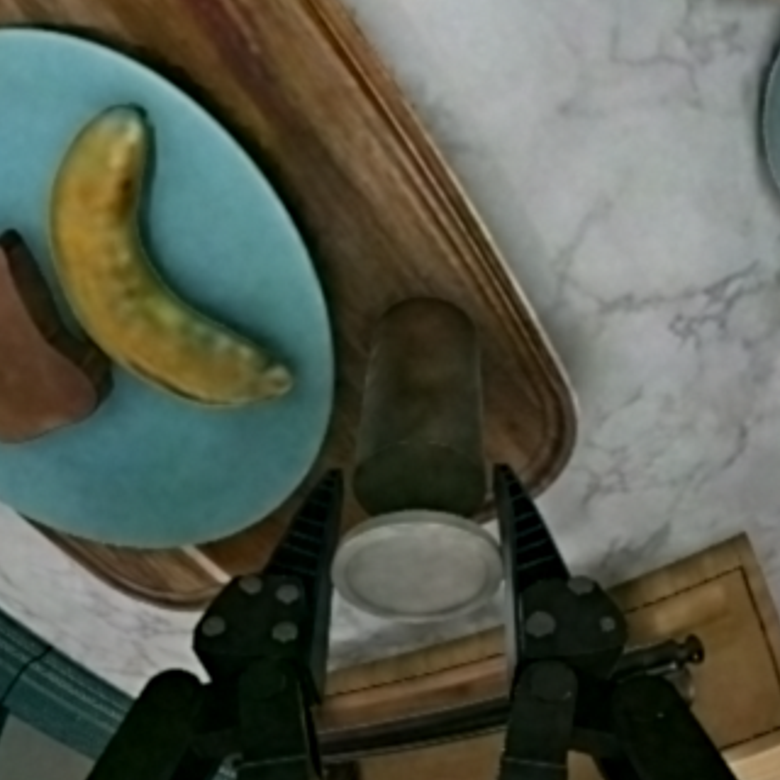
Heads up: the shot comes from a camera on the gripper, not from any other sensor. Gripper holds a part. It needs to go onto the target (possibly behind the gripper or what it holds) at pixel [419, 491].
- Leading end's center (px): (417, 563)
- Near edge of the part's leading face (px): (420, 508)
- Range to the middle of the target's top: 17.8 cm
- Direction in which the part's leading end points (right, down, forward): [0.01, -0.58, 0.82]
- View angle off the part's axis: 54 degrees
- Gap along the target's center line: 29.2 mm
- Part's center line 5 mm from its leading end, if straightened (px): (417, 580)
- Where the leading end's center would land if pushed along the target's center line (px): (420, 480)
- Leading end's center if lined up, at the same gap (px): (415, 574)
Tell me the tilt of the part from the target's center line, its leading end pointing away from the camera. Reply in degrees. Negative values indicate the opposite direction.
0
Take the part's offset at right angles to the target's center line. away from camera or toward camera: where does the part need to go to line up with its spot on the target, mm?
away from camera, 4.6 mm
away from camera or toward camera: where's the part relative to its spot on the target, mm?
toward camera, 4.6 mm
